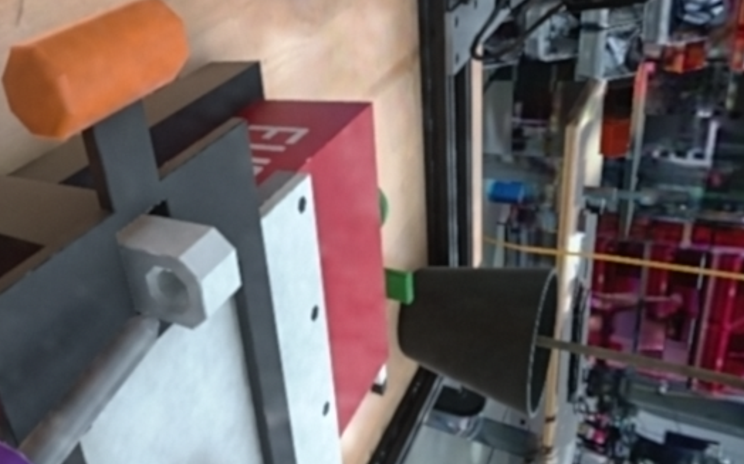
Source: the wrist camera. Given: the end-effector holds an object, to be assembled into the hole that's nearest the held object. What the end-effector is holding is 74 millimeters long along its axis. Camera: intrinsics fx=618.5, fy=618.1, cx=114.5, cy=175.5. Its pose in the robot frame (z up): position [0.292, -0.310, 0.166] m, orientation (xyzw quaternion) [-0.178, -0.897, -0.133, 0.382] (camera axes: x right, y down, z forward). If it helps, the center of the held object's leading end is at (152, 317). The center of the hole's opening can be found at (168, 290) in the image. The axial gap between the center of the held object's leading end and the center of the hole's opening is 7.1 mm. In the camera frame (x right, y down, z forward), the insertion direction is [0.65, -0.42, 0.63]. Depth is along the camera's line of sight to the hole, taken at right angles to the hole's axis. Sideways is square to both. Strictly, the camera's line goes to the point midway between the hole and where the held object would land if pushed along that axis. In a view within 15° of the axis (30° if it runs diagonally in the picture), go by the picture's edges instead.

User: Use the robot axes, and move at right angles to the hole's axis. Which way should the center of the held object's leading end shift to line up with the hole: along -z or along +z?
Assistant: -z
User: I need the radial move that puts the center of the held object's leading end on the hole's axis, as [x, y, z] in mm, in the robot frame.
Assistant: [0.0, -0.7, -1.6]
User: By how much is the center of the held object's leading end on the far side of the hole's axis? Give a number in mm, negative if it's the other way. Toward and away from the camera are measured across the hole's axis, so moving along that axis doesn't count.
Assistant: -0.7
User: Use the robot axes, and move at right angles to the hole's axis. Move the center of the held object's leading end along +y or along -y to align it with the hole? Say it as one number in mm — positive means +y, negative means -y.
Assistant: -0.7
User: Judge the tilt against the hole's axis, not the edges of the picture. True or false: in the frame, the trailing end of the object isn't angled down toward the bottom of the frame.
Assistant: False
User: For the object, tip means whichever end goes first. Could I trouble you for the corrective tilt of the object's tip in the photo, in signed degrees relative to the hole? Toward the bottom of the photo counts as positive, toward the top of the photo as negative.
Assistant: +7°
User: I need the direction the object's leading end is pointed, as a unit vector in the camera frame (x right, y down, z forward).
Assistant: [0.58, -0.51, 0.64]
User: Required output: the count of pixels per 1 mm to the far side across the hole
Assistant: 3.2
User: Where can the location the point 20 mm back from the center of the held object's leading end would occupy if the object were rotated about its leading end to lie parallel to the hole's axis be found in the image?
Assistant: (75, 389)
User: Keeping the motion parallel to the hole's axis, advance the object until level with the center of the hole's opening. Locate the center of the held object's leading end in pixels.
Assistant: (176, 296)
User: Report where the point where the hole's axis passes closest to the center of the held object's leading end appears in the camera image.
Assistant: (145, 312)
